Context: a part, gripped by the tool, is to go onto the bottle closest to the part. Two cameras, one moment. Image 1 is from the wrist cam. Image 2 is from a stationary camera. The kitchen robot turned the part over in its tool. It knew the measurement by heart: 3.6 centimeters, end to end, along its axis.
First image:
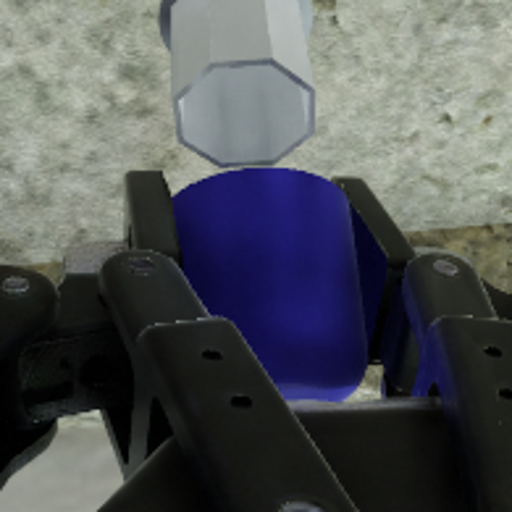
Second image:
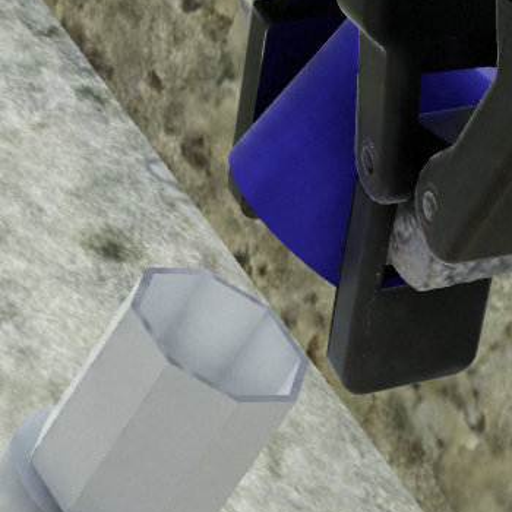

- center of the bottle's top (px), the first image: x=244, y=116
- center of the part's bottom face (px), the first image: x=254, y=219
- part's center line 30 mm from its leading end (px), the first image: x=267, y=370
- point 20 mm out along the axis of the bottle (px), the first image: x=251, y=188
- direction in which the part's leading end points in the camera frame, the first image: [0.00, -0.88, 0.47]
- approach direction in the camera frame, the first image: [0.04, -0.76, 0.65]
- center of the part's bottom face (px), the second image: x=325, y=229
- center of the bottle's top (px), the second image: x=221, y=334
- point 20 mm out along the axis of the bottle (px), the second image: x=286, y=236
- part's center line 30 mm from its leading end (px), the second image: x=455, y=81
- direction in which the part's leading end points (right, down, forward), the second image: [-0.65, 0.70, 0.29]
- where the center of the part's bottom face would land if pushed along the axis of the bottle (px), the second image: x=255, y=332
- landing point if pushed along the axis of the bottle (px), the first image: x=247, y=142

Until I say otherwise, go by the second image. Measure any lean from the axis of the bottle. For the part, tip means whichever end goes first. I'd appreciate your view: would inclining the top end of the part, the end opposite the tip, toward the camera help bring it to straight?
Yes

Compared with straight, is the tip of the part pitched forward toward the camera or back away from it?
The tip is pitched forward toward the camera.

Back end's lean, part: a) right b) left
a

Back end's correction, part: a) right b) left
b

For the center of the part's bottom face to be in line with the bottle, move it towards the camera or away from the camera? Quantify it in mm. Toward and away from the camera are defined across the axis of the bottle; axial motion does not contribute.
towards, 5.8 mm

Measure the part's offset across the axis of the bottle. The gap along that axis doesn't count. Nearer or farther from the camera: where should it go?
nearer
